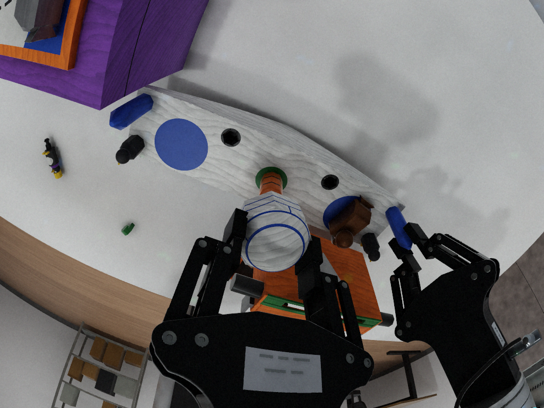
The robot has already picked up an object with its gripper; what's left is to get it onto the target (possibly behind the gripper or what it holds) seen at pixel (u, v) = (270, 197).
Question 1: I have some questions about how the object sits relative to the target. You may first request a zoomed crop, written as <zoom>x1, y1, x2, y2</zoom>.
<zoom>200, 150, 330, 280</zoom>
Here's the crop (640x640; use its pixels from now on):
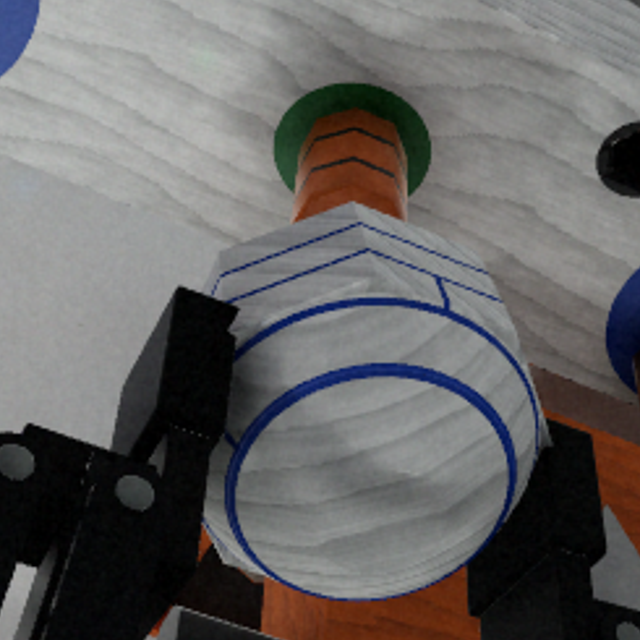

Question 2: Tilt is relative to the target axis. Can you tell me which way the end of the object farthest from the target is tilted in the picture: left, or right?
Right

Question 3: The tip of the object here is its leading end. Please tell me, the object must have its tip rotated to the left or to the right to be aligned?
To the right.

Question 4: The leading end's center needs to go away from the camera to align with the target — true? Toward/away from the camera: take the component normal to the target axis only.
yes

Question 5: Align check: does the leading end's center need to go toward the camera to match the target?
no

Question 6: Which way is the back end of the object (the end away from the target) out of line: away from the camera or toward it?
Toward it

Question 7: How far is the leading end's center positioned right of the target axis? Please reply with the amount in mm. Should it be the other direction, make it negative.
0

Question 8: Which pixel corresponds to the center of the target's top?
(348, 232)

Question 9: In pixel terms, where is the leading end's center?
(342, 362)

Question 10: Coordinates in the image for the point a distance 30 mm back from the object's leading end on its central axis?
(378, 517)

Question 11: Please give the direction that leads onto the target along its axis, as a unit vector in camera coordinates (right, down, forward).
[0.03, -0.61, 0.79]

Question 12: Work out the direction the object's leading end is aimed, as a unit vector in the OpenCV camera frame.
[-0.12, -0.44, 0.89]

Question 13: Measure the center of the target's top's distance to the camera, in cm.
17.1 cm

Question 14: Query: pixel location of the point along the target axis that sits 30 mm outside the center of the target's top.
(339, 381)

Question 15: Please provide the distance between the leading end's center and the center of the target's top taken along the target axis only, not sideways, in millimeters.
30 mm

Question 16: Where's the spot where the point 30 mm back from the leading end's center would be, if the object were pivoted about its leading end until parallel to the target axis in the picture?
(331, 562)

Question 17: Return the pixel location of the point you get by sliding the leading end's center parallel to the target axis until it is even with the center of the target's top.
(351, 214)

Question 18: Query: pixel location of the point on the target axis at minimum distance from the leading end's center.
(339, 381)
